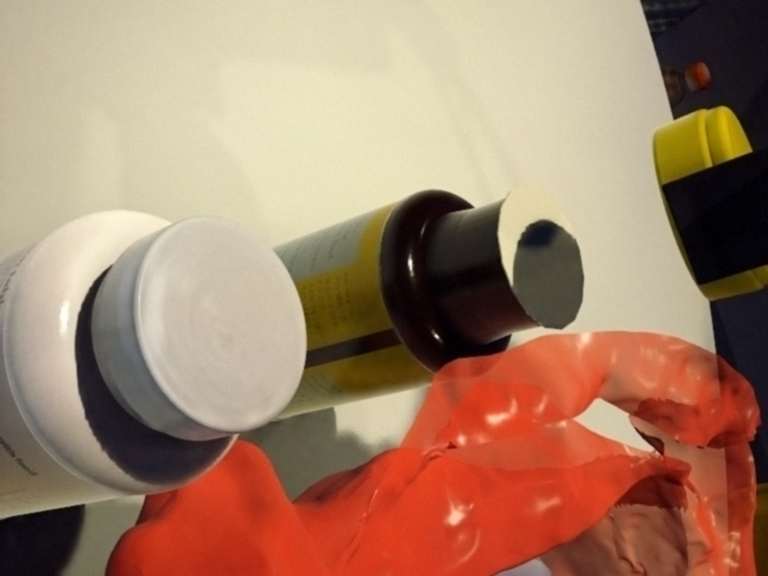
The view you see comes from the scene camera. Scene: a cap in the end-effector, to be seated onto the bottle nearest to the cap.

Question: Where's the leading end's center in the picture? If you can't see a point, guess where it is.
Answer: (685,213)
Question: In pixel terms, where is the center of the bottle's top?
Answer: (543,256)
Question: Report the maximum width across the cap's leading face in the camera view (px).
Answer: 181
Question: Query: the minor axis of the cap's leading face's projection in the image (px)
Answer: 35
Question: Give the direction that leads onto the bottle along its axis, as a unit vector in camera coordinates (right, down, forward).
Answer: [-0.74, 0.22, 0.63]
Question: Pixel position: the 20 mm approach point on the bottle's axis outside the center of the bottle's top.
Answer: (616,234)
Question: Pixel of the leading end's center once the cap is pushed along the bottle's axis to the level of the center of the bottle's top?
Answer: (543,254)
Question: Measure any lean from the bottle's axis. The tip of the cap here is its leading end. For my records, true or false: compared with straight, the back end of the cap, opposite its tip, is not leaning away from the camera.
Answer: False
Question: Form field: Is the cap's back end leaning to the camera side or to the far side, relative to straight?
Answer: The back end leans 12° to the far side.
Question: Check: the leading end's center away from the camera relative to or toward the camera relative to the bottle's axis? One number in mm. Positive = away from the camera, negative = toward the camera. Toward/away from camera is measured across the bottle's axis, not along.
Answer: 0
